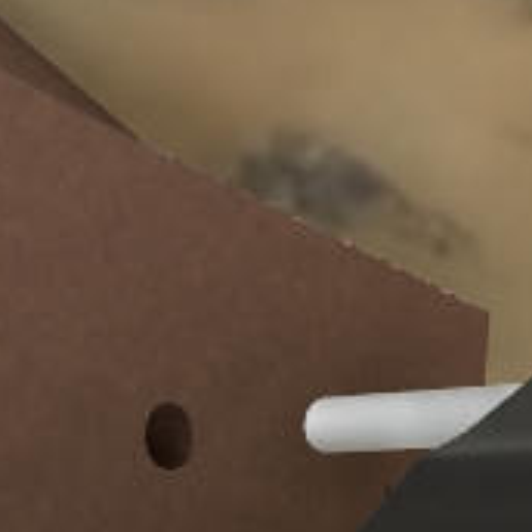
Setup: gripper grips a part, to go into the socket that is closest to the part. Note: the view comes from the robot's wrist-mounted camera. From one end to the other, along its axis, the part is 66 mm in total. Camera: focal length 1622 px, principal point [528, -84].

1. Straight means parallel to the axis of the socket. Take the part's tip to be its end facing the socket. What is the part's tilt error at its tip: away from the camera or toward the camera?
The tip is off by 2° away from the camera.

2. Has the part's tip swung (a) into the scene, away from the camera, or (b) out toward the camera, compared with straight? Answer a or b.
a

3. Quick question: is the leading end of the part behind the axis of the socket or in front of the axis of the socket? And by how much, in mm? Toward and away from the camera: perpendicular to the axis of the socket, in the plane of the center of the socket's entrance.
2.8 mm behind

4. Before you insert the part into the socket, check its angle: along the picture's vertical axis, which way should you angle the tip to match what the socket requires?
Down

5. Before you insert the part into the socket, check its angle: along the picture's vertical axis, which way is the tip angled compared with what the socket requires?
Up
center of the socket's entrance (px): [169, 436]
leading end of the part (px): [321, 425]
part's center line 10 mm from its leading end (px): [406, 419]
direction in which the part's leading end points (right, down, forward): [-0.80, 0.22, 0.56]
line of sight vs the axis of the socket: 44°
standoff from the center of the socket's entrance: 16.3 mm
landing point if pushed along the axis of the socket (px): [191, 439]
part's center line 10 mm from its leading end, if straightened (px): [409, 415]
